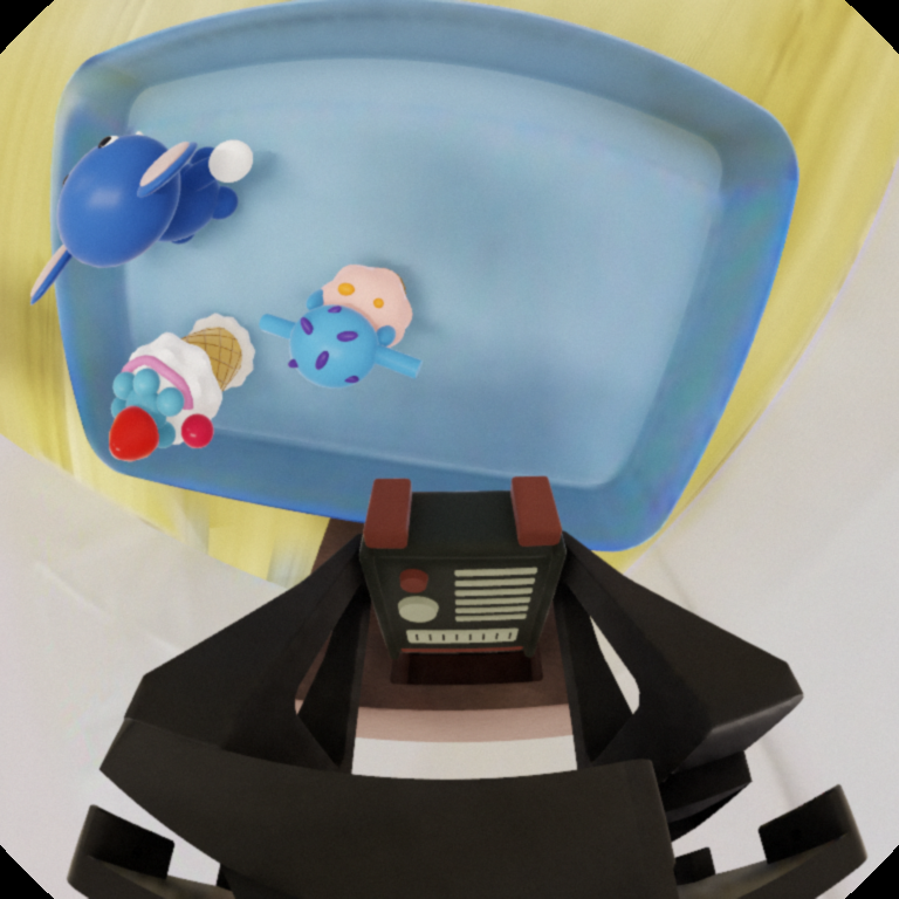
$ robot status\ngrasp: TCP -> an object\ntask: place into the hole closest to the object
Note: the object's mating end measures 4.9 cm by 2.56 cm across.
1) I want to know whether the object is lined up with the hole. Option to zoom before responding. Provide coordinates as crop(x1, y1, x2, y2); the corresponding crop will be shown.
crop(350, 440, 640, 730)
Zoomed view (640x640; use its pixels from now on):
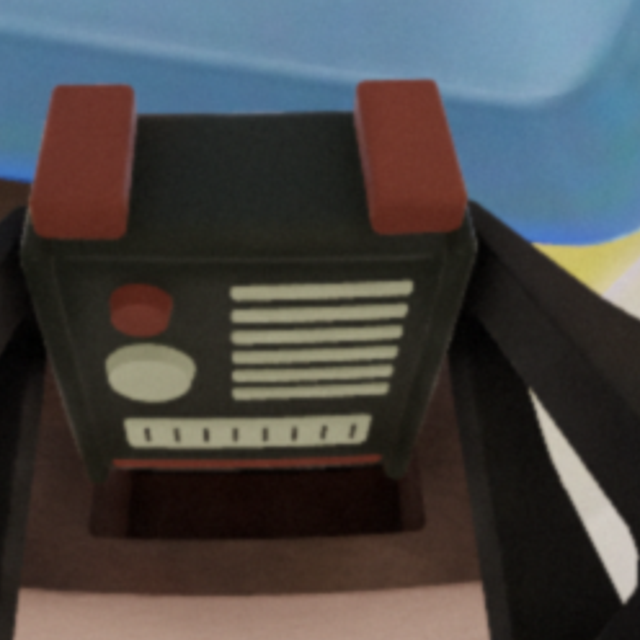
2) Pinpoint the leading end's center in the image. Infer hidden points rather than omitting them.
(245, 420)
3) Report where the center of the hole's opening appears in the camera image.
(256, 461)
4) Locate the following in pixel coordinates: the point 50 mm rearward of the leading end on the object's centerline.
(247, 221)
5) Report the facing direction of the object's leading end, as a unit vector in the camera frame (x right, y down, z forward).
[0.02, 0.80, 0.59]
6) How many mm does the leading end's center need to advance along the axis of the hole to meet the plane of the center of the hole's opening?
4.0 mm
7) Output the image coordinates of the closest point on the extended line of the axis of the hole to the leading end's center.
(255, 449)
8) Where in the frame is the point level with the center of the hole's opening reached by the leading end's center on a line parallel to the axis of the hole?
(247, 432)
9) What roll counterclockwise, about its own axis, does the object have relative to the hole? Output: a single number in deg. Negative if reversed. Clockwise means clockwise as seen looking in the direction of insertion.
1.5
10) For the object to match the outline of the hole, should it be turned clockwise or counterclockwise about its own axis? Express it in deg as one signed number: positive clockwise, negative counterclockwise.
1.5
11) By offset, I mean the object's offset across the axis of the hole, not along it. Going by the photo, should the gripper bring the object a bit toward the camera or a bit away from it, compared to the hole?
A bit toward the camera, 5.8 mm.
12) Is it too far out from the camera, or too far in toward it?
Too far out from the camera, 5.8 mm.
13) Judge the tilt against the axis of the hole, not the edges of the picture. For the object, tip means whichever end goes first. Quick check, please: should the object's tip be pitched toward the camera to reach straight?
Yes
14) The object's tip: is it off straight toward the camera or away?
Away, by 4.1°.
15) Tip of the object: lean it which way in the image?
Right
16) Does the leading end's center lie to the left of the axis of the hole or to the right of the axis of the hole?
Left
